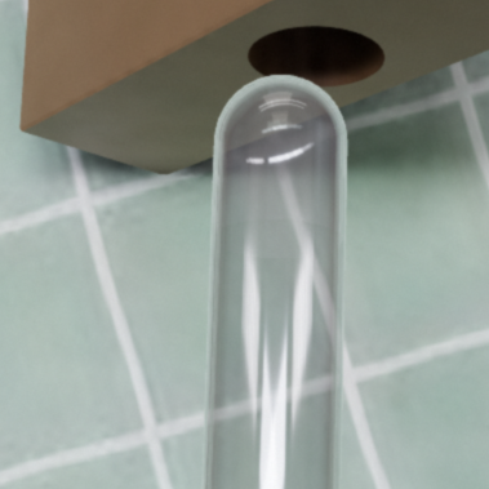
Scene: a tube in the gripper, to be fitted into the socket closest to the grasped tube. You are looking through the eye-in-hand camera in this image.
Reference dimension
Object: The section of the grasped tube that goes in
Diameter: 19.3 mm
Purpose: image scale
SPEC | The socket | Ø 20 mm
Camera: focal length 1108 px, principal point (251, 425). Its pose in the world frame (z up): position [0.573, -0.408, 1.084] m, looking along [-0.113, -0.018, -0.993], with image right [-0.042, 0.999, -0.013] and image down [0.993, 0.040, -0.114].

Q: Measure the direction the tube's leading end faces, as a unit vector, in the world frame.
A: [-1.00, -0.01, -0.03]

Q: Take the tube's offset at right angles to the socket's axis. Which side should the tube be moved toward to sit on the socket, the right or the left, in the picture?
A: right

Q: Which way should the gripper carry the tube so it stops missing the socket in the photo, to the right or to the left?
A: It should carry it to the right.

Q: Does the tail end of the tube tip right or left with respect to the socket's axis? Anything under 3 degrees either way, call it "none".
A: none

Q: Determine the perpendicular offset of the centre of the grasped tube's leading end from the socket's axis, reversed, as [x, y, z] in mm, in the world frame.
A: [0.0, 4.8, -0.1]

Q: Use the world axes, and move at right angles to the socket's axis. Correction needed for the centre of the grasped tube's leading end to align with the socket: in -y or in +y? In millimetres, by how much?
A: +y, 4.8 mm

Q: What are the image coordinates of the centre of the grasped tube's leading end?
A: (282, 81)

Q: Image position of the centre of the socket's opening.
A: (316, 58)

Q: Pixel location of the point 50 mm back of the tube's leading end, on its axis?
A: (273, 418)

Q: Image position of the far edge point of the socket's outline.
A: (314, 87)

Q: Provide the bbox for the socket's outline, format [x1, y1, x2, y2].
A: [247, 26, 384, 87]

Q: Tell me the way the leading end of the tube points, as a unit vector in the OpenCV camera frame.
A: [0.03, -0.99, 0.14]

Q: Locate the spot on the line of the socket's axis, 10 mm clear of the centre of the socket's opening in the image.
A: (313, 123)

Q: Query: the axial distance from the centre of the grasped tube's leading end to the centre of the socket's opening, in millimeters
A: 3.8 mm

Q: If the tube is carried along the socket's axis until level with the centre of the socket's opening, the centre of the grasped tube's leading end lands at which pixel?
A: (283, 57)

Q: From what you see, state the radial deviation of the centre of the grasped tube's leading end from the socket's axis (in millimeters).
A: 4.8 mm
